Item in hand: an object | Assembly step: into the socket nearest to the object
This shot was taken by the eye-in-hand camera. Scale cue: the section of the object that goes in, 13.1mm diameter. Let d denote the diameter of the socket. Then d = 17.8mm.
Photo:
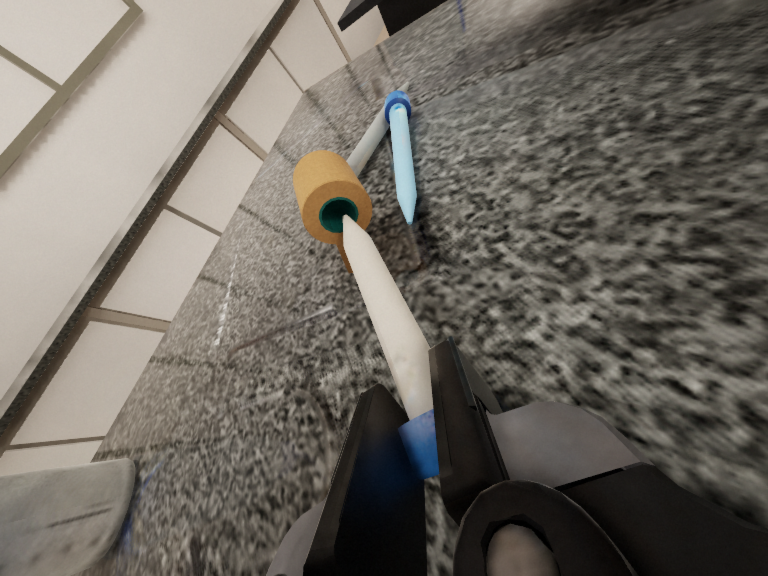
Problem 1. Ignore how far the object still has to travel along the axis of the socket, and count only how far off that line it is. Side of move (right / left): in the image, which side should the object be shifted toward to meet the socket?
Left

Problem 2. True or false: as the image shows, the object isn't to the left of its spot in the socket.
True
